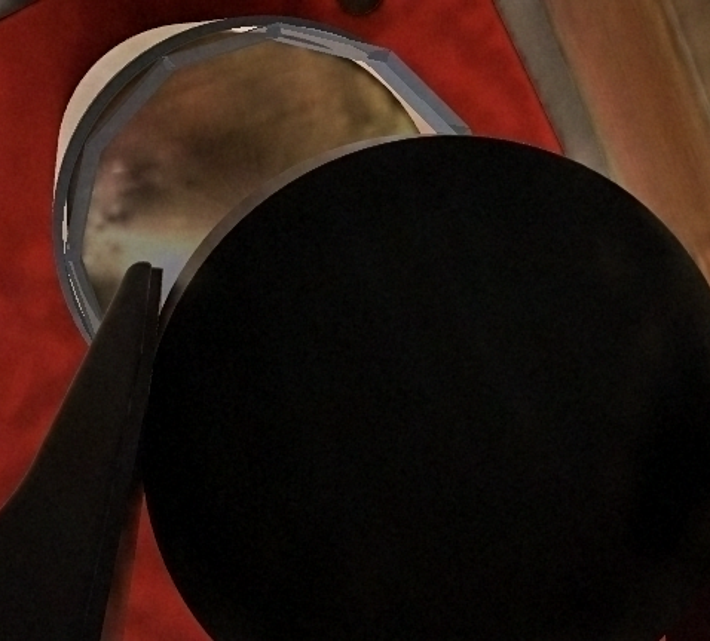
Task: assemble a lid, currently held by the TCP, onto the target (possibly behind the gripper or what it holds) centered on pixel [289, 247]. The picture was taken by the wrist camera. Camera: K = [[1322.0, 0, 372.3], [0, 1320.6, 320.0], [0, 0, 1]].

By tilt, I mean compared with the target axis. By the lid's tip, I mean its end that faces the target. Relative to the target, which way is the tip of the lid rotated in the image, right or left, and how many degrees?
Right, 3.0 degrees
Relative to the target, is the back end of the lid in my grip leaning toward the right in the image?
No
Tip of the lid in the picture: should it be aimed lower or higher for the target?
higher
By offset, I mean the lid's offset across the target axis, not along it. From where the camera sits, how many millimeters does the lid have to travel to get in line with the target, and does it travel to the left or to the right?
8.6 mm, to the left
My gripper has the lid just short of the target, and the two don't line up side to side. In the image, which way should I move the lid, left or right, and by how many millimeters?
Left, 8.6 mm
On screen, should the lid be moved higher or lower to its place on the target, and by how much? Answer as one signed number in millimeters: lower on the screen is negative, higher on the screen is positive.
+12.7 mm
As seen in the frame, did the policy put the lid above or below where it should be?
Below
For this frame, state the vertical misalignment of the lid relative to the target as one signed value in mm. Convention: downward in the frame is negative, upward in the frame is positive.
-12.7 mm
